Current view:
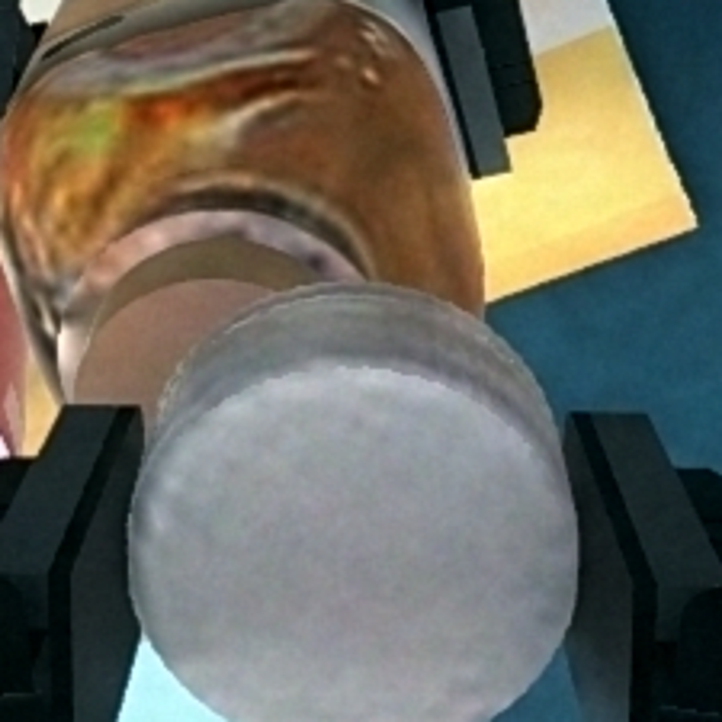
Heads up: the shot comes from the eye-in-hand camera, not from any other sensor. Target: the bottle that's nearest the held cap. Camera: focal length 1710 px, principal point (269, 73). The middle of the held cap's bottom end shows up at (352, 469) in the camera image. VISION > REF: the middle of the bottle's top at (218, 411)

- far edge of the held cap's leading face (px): (335, 646)
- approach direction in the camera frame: [0.05, -0.36, 0.93]
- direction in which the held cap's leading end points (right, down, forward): [0.05, -0.29, 0.96]
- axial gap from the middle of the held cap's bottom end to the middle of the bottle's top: 24 mm
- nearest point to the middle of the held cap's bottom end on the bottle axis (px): (197, 550)
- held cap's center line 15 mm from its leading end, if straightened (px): (351, 570)
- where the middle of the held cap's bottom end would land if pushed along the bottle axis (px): (353, 338)

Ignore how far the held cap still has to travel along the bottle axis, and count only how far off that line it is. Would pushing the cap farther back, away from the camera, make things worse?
No

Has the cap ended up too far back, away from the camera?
No

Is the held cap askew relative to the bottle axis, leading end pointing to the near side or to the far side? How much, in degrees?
far side, 4 degrees

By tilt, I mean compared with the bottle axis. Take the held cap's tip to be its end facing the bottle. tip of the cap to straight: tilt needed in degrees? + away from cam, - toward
-4°

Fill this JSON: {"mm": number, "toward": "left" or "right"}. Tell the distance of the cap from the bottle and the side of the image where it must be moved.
{"mm": 14, "toward": "left"}

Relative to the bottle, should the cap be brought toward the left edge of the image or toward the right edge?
It should be brought toward the left edge.
